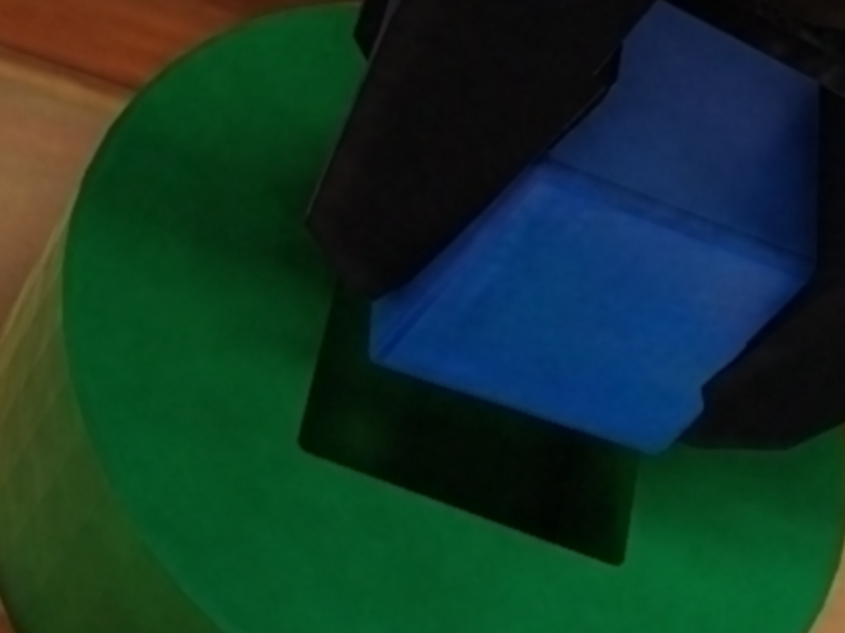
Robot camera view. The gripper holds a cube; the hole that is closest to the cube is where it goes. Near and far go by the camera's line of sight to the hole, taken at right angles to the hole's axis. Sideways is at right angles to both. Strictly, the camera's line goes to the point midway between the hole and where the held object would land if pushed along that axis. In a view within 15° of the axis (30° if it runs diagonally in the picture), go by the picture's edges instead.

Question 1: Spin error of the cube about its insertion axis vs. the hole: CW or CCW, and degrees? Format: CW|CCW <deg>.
CCW 7
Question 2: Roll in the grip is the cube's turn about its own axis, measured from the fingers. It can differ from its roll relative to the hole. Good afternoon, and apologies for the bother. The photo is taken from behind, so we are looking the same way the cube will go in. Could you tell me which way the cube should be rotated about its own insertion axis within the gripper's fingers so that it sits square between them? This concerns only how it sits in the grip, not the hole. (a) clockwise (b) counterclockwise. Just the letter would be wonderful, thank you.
a
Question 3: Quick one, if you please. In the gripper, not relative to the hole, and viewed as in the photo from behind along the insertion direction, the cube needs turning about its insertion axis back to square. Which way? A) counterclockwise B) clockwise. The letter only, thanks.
B
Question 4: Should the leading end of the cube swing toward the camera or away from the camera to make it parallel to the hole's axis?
Away
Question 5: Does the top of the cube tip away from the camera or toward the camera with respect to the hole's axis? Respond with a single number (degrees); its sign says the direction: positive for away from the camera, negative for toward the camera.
6
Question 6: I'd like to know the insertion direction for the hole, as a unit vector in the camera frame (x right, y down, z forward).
[-0.50, 0.45, 0.74]
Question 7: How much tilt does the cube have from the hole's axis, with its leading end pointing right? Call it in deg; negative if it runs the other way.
-1
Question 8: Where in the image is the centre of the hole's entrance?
(494, 354)
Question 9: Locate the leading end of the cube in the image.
(517, 275)
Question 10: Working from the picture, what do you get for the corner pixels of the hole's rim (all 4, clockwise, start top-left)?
(370, 146), (665, 273), (623, 569), (295, 448)
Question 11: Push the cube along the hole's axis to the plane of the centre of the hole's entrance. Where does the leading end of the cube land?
(489, 308)
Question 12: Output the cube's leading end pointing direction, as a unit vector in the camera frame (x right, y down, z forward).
[-0.56, 0.50, 0.66]
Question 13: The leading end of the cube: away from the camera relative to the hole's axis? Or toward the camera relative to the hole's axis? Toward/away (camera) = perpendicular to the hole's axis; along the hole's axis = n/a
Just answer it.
Away
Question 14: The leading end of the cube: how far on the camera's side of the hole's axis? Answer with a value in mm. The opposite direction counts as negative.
-3.7
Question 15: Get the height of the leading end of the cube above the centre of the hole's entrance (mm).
6.0 mm
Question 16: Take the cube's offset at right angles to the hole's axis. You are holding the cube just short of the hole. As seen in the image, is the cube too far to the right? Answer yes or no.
No
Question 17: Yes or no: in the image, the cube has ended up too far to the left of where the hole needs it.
Yes
